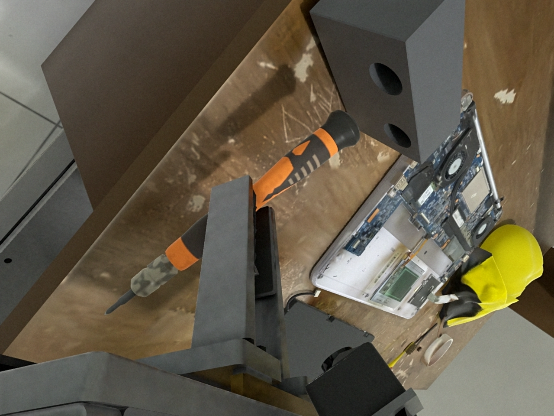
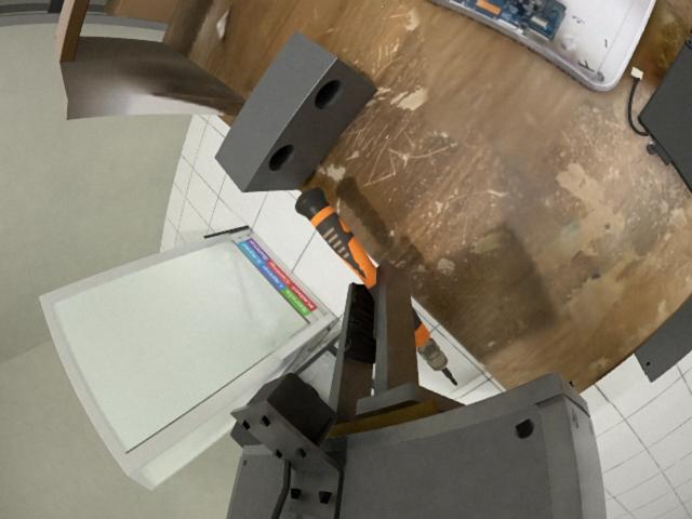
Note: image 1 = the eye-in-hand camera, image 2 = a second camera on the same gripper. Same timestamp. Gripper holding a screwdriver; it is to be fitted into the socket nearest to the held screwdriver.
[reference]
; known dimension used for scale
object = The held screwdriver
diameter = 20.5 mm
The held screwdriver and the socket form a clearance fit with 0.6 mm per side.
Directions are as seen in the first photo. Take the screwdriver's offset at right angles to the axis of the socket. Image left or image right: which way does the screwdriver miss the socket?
Image right

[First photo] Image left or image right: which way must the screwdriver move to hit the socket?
Image left

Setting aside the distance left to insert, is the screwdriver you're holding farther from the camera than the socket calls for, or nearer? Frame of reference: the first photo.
Nearer

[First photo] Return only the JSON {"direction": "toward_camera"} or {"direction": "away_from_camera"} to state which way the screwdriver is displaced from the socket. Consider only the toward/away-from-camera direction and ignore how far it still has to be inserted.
{"direction": "toward_camera"}

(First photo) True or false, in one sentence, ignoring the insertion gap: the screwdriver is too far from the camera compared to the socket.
False, it is not too far from the camera.

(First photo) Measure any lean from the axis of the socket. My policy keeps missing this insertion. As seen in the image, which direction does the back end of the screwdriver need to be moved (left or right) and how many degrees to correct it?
Right, 9 degrees

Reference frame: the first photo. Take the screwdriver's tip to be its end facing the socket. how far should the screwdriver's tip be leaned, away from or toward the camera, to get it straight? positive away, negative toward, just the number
-2°

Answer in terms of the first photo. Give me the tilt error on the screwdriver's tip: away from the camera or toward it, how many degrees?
Away from the camera, 2°
